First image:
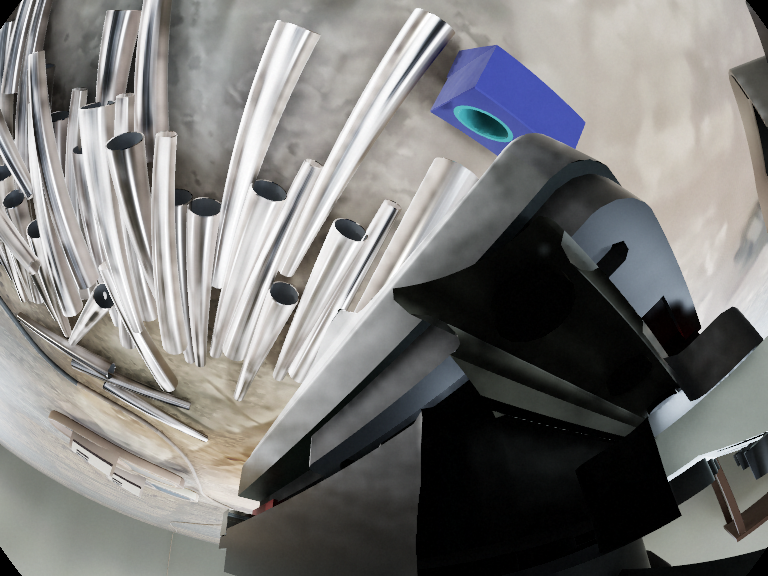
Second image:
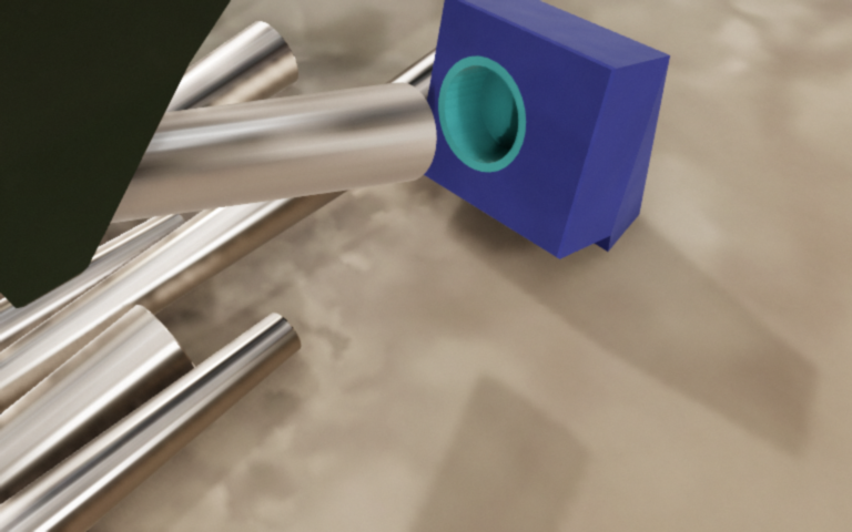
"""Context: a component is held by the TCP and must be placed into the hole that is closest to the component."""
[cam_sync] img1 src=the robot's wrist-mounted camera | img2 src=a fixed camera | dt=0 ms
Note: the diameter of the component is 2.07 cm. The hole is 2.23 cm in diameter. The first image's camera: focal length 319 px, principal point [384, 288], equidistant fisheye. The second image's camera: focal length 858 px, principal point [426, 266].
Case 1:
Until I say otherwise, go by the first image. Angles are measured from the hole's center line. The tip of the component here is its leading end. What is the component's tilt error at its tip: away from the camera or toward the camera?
The tip is off by 5° away from the camera.

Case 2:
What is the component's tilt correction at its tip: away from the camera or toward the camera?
The tip needs 5° toward the camera.

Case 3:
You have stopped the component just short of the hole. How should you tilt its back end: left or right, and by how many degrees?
Right, 2°

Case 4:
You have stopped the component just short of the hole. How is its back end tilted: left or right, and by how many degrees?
Left, 2°

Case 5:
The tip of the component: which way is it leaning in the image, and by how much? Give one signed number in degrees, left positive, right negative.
-2°
